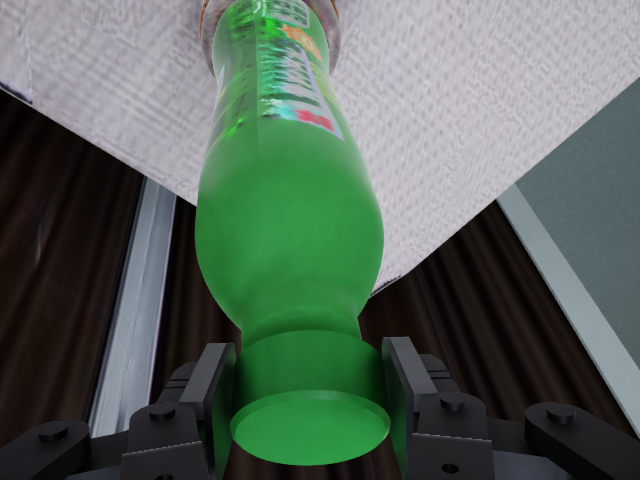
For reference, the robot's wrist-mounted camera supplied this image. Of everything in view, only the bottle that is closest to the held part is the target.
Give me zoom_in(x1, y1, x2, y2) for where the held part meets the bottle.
zoom_in(160, 220, 400, 460)
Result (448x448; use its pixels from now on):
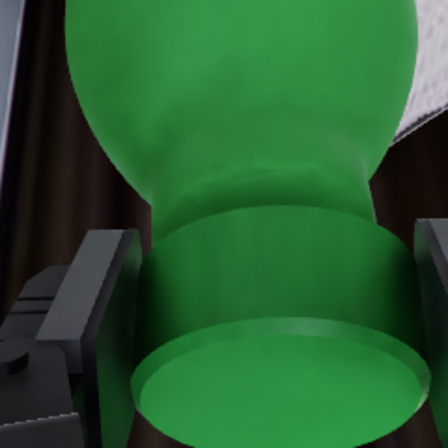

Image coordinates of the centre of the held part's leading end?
(278, 284)

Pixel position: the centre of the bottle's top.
(266, 249)

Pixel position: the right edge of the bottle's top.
(376, 236)

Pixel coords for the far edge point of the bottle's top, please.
(274, 318)

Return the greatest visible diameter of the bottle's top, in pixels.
221 px

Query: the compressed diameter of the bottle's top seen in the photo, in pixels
146 px

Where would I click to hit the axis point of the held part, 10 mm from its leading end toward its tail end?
(280, 349)

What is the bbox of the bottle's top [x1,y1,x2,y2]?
[155, 170, 375, 318]

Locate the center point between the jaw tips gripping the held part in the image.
(279, 304)

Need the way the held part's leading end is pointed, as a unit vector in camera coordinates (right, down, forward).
[-0.03, -0.73, 0.68]

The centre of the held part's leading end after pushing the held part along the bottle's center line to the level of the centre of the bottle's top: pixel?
(273, 240)

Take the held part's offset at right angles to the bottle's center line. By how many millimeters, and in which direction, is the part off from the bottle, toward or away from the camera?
1.7 mm toward the camera

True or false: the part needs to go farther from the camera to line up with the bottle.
True

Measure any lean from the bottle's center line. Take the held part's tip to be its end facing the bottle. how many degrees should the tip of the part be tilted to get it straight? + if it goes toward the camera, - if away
-9°

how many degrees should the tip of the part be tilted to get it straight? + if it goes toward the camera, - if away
-9°

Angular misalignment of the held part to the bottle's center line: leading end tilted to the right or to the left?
right

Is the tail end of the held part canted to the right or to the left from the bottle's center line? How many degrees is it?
left, 5 degrees

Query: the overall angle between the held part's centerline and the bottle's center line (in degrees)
10 degrees
